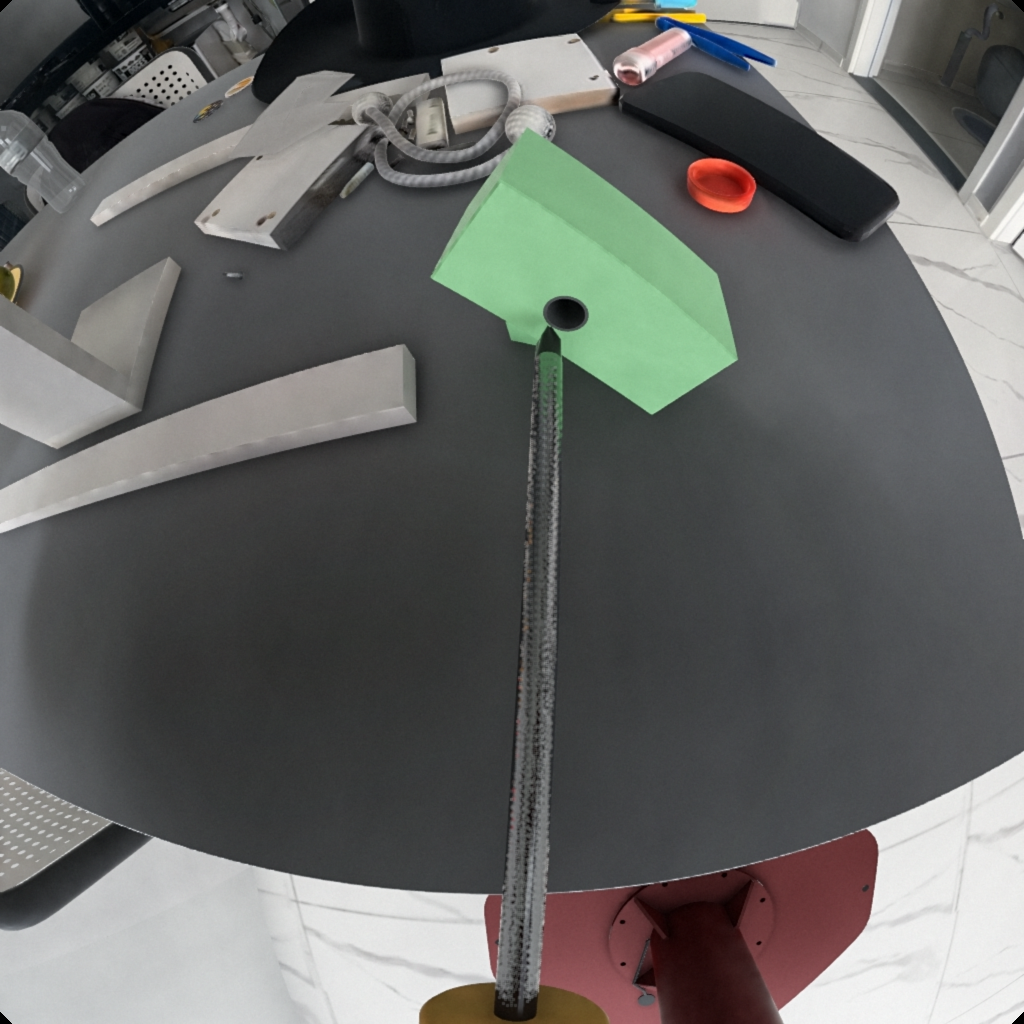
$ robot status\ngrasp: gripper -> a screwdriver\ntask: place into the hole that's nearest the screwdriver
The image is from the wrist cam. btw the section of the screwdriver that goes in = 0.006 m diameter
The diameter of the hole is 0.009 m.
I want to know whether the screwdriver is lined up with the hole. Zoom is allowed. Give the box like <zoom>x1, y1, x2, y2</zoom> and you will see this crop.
<zoom>470, 250, 630, 410</zoom>
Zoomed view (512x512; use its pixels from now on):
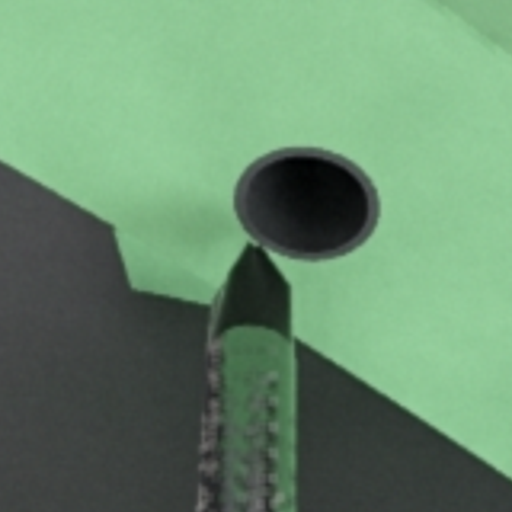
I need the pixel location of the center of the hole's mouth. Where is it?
(306, 205)
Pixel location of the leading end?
(252, 249)
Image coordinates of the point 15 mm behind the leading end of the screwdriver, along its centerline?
(249, 389)
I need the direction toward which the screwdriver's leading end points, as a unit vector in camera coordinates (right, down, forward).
[0.06, -0.86, 0.50]
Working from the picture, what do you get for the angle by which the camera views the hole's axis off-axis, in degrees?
37
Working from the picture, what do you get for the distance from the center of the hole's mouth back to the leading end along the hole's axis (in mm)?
2.7
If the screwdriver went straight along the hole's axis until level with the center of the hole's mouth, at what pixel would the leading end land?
(256, 226)
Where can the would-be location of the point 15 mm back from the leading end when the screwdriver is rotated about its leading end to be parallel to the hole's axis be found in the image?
(227, 389)
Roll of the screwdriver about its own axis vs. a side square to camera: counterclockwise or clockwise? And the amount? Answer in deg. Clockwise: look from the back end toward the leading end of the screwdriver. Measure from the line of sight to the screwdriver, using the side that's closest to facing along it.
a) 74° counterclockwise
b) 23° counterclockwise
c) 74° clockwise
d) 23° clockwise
d
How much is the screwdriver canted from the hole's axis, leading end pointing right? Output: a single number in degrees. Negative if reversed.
-5
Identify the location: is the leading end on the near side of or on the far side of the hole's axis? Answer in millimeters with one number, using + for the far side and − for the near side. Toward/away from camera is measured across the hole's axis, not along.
2.7
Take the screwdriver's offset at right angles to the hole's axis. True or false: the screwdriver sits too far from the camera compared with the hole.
True
